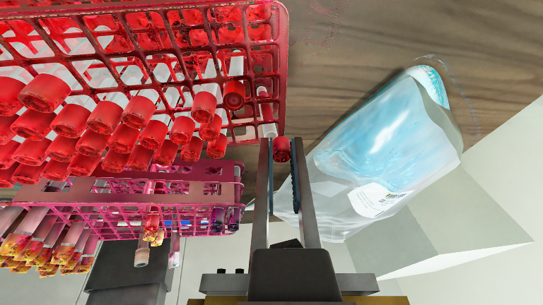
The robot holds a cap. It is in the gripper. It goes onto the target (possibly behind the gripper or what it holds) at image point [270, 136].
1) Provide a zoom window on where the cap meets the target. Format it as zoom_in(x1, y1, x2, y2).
zoom_in(240, 80, 340, 180)
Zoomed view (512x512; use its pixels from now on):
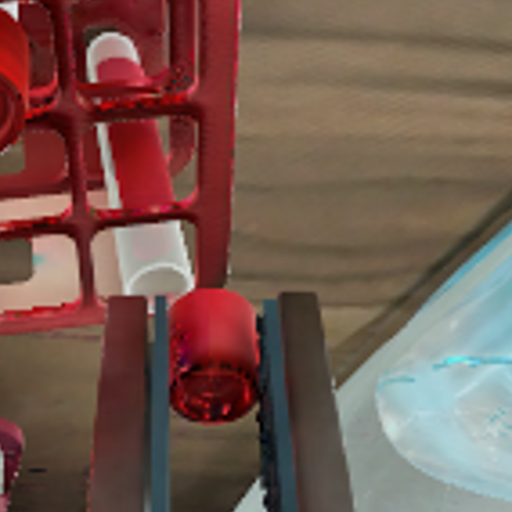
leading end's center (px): x=210, y=319
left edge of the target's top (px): x=125, y=297
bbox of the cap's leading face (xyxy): [165, 286, 255, 350]
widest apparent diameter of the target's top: 71 px
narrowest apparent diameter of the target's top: 50 px
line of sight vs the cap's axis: 46 degrees
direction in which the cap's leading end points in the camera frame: [0.00, -0.75, 0.66]
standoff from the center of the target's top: 5.5 mm
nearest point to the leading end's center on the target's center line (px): x=164, y=313
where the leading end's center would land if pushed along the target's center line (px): x=204, y=295
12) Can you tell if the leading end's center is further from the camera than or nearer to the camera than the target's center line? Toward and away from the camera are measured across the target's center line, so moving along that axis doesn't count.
further
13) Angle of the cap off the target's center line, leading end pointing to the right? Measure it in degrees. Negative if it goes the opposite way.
9
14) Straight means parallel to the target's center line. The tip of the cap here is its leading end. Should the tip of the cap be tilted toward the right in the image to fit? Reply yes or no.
no
